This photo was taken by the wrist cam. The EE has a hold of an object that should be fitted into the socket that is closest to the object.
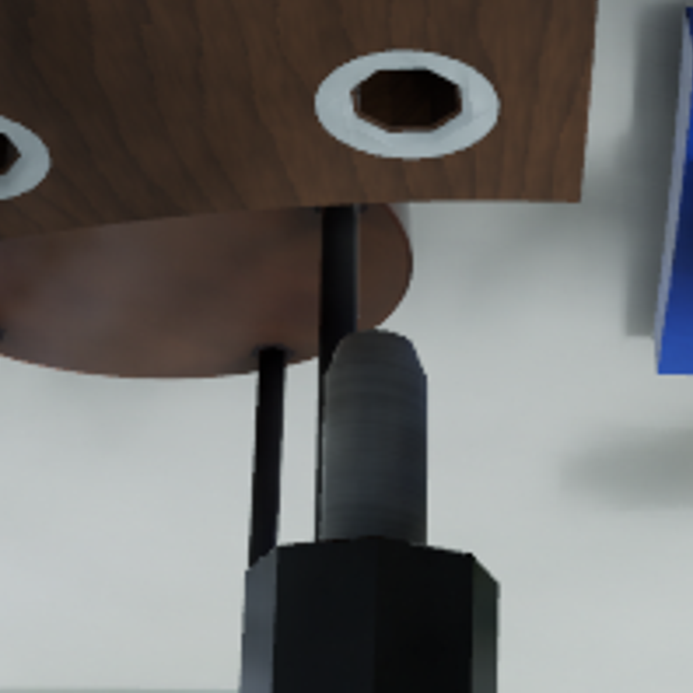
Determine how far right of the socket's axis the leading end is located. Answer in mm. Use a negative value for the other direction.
-3.5

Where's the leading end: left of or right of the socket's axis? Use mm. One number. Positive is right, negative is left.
-3.5

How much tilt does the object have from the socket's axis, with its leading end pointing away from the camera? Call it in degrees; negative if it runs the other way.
0.6
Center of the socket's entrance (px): (406, 107)
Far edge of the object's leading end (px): (377, 362)
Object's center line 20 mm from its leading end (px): (373, 532)
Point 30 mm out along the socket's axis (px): (411, 336)
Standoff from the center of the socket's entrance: 31.3 mm
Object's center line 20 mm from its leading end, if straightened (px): (374, 532)
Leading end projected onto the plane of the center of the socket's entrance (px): (375, 104)
